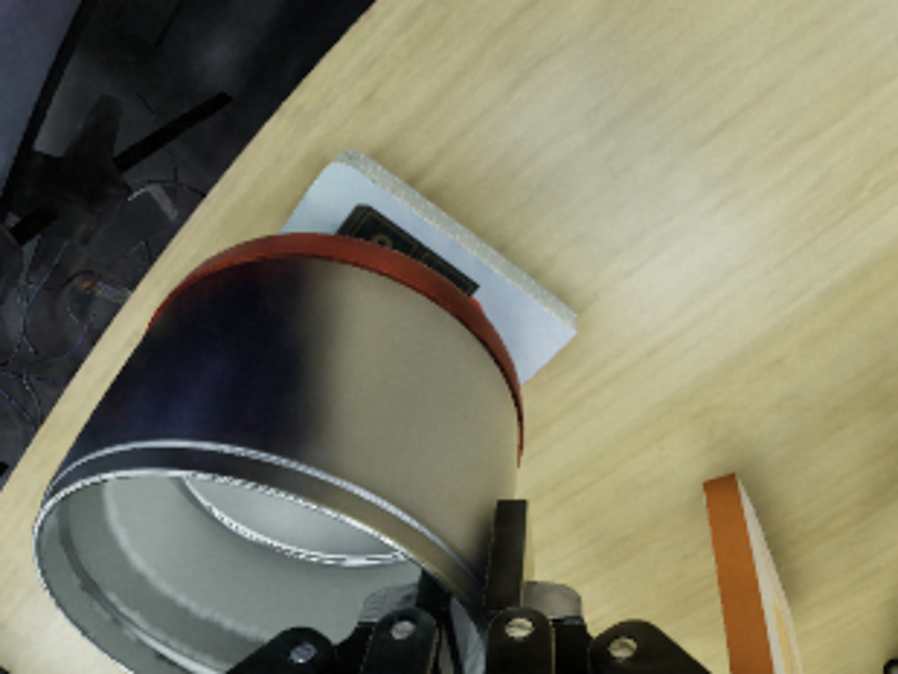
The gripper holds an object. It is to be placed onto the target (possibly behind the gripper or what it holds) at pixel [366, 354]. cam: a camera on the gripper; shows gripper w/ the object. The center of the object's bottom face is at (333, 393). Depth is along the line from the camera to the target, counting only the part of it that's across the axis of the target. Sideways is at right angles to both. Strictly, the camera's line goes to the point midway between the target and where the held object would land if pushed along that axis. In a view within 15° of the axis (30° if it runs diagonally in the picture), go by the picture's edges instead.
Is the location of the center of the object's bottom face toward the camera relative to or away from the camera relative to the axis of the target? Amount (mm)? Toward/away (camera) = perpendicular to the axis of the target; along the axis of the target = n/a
4.4 mm away
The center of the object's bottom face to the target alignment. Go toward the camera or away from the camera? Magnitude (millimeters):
4.4 mm toward
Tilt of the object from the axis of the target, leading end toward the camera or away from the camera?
Toward
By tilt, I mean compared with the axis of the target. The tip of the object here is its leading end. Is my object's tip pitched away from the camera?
No.
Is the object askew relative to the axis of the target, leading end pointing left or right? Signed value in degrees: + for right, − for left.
-3
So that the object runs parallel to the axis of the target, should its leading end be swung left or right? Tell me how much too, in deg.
3° right
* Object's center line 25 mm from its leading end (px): (312, 451)
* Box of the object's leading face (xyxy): [161, 229, 520, 514]
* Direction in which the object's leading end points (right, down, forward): [0.13, -0.68, 0.72]
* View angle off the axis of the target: 35°
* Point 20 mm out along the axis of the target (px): (351, 389)
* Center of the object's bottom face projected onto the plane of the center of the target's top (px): (349, 358)
